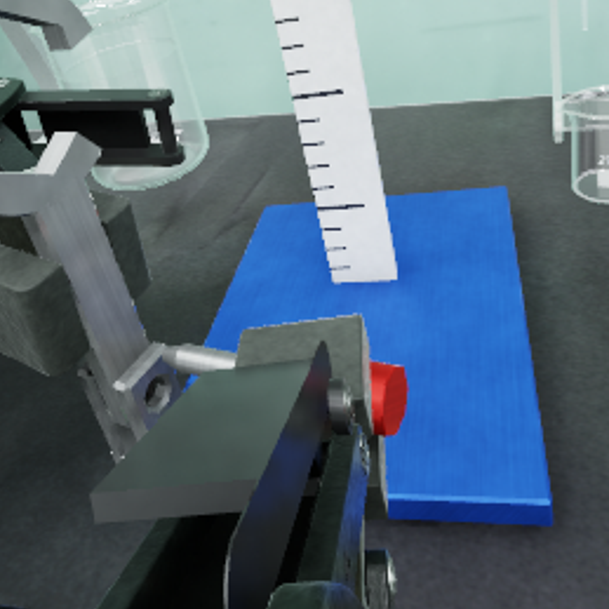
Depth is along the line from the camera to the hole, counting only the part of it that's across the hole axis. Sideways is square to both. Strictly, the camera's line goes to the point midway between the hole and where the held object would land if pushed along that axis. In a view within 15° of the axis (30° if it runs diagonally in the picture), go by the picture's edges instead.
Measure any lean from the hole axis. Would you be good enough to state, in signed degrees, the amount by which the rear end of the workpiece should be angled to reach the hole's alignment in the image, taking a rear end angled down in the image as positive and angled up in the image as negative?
+4°

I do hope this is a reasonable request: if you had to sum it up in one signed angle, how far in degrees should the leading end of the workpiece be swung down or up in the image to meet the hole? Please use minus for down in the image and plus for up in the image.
+4°

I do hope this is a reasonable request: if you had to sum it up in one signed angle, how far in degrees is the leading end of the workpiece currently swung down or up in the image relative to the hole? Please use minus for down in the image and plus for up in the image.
-4°

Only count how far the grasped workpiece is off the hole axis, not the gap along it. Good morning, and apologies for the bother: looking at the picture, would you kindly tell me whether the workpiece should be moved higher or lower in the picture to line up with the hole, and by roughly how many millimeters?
Lower, by 6.7 mm

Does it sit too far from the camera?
No.

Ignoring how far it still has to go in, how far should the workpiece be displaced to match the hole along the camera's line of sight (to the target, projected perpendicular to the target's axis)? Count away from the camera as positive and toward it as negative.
+4.1 mm

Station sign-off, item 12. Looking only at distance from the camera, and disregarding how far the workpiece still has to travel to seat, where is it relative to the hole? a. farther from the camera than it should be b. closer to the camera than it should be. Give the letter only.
b
